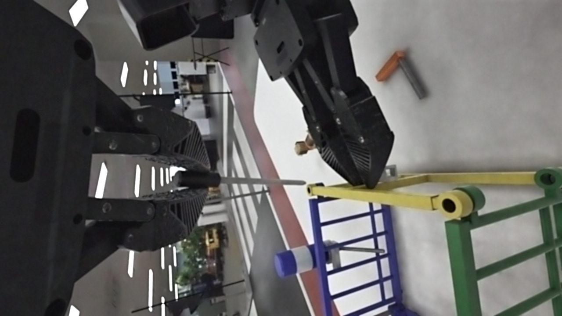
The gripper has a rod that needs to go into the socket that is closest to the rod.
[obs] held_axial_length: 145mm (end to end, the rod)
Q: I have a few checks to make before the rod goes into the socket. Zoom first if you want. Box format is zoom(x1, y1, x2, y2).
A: zoom(250, 130, 350, 230)
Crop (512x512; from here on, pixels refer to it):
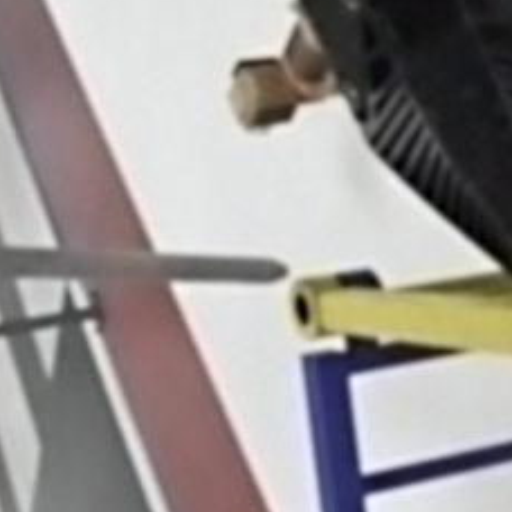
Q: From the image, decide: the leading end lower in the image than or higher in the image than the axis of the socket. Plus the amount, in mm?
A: 9.0 mm higher
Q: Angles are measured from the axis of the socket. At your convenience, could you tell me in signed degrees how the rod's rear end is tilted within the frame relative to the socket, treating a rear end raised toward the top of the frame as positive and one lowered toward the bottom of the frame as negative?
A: +7°
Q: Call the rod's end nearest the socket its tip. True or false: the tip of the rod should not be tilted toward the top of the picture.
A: False
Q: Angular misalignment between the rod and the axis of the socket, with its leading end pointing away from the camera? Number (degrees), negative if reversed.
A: +25
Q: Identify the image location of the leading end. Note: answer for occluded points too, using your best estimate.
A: (283, 271)
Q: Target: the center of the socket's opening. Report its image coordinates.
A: (301, 309)
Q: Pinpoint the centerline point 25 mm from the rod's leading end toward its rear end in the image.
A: (204, 268)
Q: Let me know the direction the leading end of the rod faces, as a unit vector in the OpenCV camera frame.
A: [0.73, 0.09, 0.68]
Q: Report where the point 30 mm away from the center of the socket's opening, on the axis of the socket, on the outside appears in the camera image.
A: (176, 331)
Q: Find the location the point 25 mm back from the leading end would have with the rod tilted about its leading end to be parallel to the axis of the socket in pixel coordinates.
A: (178, 288)
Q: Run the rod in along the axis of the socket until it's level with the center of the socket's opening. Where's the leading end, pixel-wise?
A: (296, 269)
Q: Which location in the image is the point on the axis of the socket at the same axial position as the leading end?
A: (288, 312)
